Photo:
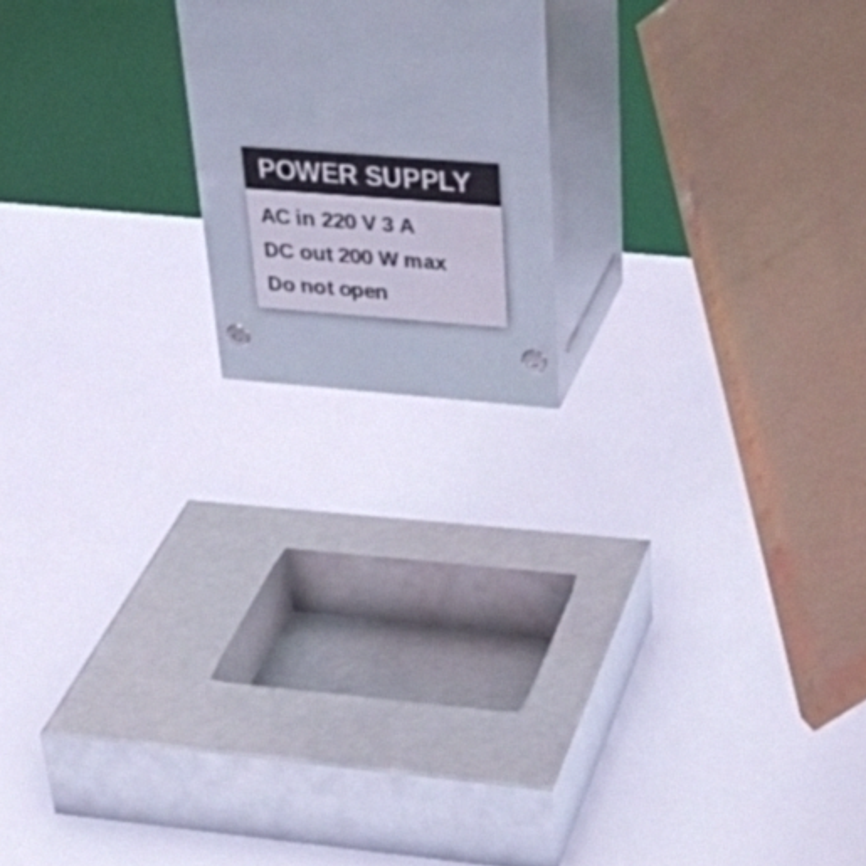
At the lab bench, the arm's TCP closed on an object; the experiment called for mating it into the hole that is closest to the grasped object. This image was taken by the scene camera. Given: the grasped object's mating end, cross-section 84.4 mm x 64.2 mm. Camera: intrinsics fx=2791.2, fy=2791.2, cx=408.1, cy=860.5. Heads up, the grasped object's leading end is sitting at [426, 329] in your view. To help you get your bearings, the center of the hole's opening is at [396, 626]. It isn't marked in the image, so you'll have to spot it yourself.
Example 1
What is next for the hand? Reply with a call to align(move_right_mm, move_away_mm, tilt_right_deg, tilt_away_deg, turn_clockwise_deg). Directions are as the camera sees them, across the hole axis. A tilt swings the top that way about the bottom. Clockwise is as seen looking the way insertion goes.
align(-14.0, 26.9, 0, 0, -1)
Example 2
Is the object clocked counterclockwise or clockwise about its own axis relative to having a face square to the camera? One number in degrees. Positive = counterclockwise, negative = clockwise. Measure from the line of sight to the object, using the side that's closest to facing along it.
-18
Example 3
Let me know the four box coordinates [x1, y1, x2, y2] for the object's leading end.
[221, 257, 623, 409]
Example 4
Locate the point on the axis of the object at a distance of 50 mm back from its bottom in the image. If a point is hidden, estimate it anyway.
[412, 136]
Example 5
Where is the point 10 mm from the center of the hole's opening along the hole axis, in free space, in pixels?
[393, 596]
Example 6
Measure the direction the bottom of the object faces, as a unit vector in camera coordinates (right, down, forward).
[0.07, 0.78, 0.62]
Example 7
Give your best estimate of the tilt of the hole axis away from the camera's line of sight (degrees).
56°
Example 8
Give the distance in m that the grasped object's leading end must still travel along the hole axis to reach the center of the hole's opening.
0.1034 m
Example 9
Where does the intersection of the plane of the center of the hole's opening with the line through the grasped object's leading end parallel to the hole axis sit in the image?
[453, 678]
